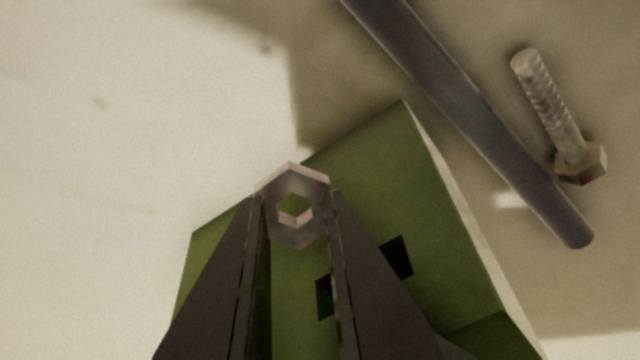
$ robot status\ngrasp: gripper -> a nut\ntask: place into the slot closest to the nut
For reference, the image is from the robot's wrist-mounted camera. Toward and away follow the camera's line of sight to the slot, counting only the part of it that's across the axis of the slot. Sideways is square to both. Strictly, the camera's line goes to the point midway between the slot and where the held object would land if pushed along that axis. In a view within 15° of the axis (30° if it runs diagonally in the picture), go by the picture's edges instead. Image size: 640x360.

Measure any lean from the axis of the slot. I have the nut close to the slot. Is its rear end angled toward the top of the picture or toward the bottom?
Top
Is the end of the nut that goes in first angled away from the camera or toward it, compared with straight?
toward
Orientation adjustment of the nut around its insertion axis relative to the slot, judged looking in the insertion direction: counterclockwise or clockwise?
clockwise
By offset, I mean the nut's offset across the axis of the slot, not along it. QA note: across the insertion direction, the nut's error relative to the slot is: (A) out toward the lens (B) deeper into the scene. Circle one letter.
B
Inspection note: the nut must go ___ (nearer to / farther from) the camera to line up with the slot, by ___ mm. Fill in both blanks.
Nearer to, 3 mm
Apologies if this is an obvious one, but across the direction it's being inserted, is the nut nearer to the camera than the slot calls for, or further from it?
further
